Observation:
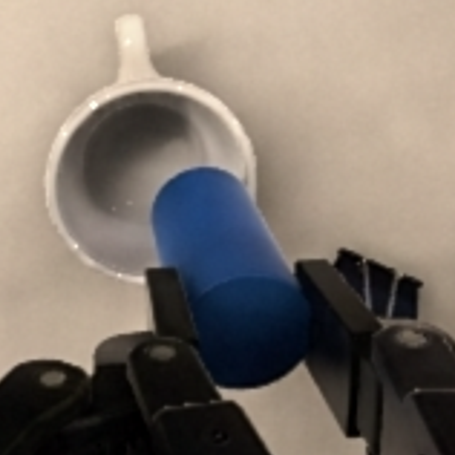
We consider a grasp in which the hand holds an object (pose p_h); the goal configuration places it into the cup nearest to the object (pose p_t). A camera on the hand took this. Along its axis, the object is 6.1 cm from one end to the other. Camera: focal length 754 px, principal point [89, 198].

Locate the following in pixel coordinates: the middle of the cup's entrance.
[152, 188]
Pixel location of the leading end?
[201, 214]
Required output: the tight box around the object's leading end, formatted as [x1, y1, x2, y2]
[150, 166, 253, 259]
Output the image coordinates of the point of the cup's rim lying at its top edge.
[154, 91]
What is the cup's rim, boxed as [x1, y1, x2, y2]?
[57, 92, 248, 278]
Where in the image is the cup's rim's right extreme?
[248, 188]
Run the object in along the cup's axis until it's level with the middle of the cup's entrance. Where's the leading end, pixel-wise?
[197, 207]
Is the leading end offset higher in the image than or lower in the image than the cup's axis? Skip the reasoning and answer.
lower
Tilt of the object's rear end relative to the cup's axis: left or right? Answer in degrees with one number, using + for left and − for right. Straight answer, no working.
-1
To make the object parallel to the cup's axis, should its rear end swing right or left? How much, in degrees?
left, 1°
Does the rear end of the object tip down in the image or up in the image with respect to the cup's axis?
down
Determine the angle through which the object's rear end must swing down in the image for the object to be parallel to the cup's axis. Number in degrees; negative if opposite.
-11
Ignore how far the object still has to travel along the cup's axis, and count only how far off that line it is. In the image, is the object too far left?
No
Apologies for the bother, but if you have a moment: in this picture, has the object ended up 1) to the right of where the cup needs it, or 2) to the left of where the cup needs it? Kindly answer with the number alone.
1
